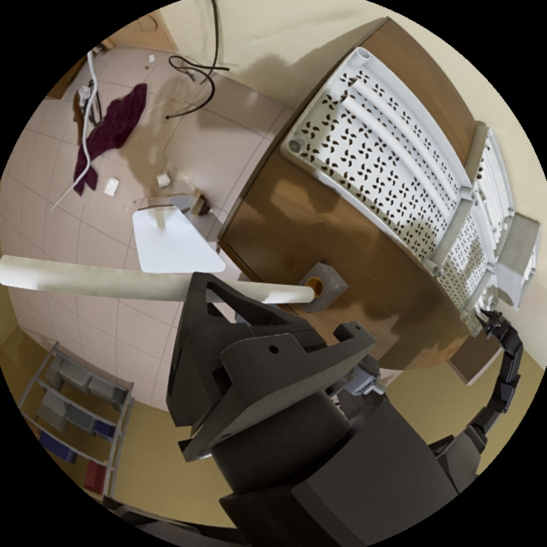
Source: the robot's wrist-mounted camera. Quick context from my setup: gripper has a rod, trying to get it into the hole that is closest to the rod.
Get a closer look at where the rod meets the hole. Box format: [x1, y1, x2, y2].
[260, 240, 360, 340]
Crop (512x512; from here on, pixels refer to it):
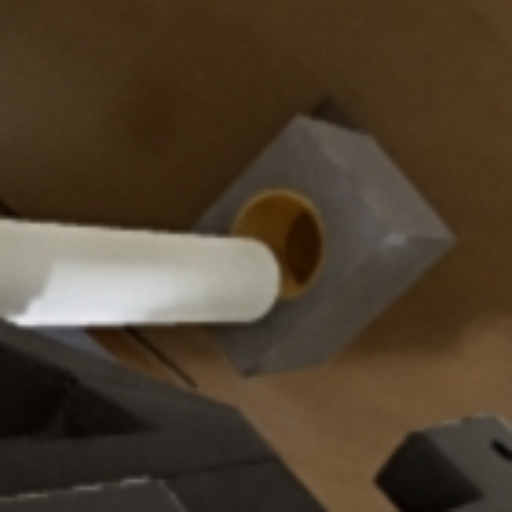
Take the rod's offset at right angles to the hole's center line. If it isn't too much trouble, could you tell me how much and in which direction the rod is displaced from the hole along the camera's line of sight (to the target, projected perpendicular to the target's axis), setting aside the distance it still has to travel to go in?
4 mm away from the camera
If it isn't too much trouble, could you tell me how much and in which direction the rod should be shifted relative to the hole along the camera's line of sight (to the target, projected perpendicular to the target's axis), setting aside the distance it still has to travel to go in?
4 mm toward the camera
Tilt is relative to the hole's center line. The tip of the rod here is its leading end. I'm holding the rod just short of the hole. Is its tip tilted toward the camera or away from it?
Toward the camera.
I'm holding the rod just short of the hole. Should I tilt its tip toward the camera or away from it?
Away from the camera.
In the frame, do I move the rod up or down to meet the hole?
up
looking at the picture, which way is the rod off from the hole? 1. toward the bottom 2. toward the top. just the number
1
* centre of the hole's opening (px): [276, 245]
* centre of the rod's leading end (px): [246, 280]
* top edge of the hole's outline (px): [278, 194]
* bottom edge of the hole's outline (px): [274, 296]
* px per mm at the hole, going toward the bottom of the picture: 4.7
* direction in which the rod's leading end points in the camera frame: [0.73, 0.09, 0.68]
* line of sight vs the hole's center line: 29 degrees
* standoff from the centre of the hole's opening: 0.5 cm
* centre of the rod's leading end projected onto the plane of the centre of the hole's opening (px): [258, 280]
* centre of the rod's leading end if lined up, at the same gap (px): [265, 244]
